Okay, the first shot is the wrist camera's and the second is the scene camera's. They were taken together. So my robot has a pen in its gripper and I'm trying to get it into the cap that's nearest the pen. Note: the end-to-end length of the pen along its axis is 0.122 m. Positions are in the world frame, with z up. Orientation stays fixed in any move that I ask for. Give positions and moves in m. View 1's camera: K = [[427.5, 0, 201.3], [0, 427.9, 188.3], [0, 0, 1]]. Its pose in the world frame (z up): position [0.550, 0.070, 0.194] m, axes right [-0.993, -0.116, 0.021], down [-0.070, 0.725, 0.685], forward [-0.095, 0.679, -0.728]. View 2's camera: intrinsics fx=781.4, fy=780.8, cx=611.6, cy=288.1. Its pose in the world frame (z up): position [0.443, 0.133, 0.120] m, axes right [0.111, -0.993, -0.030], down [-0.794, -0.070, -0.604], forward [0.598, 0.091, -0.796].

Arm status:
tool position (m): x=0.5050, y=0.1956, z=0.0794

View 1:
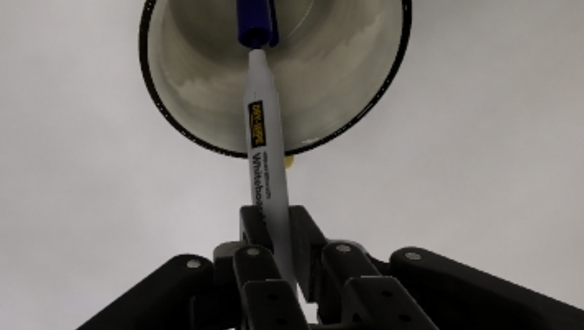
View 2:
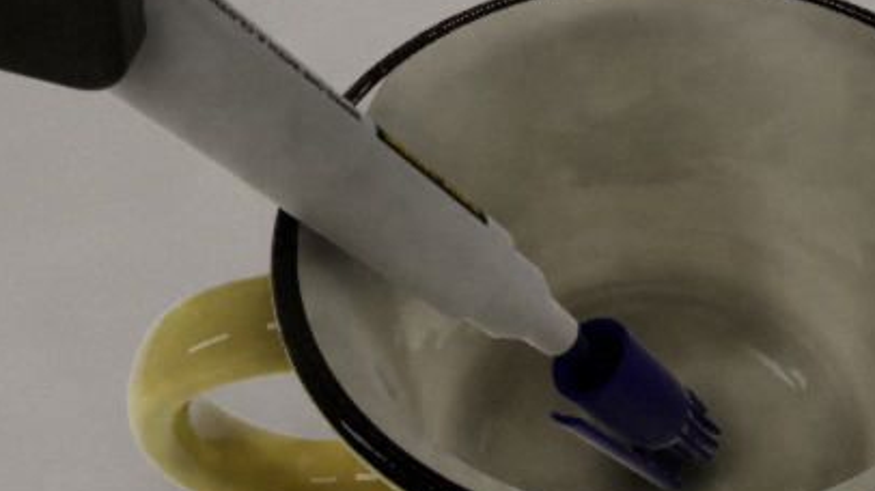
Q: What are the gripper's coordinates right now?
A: x=0.5050, y=0.1956, z=0.0794
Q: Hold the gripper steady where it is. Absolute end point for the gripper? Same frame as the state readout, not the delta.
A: x=0.5050, y=0.1956, z=0.0794
